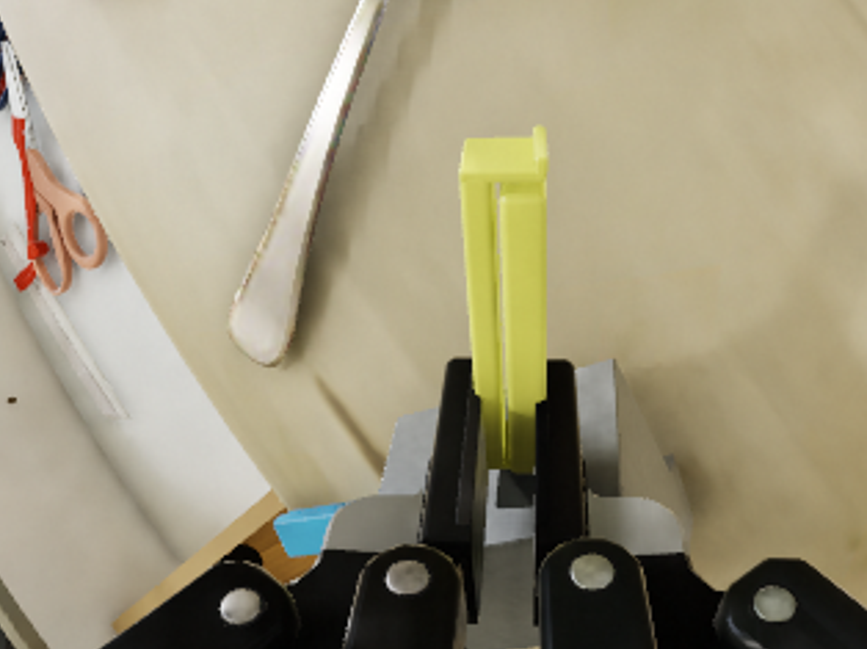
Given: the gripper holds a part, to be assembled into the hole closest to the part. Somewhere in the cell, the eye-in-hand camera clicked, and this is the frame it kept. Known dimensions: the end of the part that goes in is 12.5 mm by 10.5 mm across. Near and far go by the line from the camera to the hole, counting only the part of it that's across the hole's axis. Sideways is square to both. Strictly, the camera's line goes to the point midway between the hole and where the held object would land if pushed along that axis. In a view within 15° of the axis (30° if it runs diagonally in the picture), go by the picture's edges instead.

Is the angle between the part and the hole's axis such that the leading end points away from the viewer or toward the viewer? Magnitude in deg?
10° away

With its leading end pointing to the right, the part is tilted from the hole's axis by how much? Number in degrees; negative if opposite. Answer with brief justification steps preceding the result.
Leading end at (513, 452)
50 mm back along its center line: (504, 184)
If it were straight, that would be at (357, 215)
The difference has a component of 136.7 px to the right
At about 7.69 px/mm, that's 136.7 / 7.69 = 17.8 mm
Its tail end leans asin(17.8 / 50) = 21° that way, so its leading end points to the left
So: -21

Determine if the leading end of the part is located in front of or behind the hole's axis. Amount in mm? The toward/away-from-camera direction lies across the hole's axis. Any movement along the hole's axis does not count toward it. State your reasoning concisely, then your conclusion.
Leading end at (513, 452), hole at (526, 478)
Gap along the axis ≈ 9.2 mm
Pushed straight in, it lands at (534, 483)
Its miss has a component of 8.8 px toward the viewer
Scale that way ≈ 3.99 px/mm
Offset = 8.8 / 3.99 = 2.2 mm
So: 2.2 mm in front

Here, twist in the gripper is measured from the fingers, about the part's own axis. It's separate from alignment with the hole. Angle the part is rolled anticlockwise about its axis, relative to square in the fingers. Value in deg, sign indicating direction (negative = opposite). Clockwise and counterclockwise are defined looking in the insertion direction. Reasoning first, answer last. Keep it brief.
Across its leading end, its midline runs from (483, 452) to (543, 451)
Square in the fingers, that would run from (483, 452) to (543, 452)
So it's rolled about 0°
So: 0

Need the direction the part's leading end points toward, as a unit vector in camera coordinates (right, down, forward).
[0.04, 0.87, 0.50]

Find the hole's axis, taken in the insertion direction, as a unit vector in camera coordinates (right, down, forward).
[0.43, 0.79, 0.45]
